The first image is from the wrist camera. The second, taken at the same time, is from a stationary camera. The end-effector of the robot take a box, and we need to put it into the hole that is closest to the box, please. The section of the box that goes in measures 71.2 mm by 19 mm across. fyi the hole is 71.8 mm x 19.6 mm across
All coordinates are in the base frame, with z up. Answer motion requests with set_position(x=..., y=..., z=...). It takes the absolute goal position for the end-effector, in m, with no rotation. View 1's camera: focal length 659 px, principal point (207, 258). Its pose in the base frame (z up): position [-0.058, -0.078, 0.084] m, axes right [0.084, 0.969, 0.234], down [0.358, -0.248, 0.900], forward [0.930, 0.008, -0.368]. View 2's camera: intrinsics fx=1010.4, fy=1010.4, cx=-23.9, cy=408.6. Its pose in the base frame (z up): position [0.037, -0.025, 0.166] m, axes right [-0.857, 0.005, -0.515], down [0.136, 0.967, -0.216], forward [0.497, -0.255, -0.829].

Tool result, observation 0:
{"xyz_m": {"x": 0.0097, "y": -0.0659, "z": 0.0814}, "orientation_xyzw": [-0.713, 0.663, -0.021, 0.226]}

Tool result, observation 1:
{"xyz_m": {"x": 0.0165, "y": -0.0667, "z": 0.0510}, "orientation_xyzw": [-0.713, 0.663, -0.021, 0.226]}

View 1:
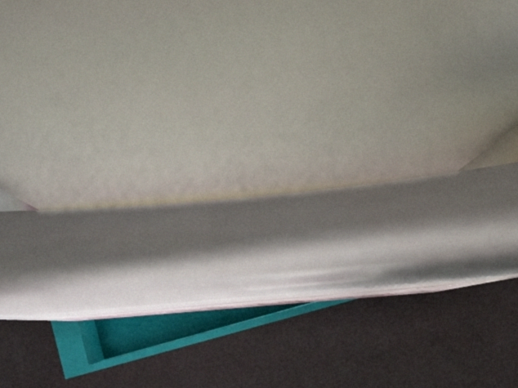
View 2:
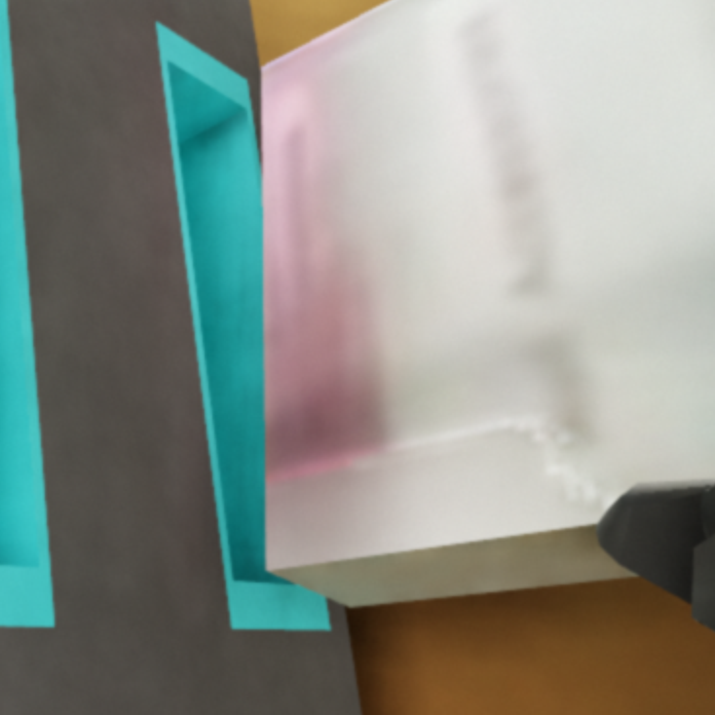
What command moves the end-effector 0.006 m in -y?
set_position(x=0.0165, y=-0.0727, z=0.0510)

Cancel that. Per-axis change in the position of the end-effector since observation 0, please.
{"x": 0.0068, "y": -0.0008, "z": -0.0304}

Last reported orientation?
[-0.713, 0.663, -0.021, 0.226]
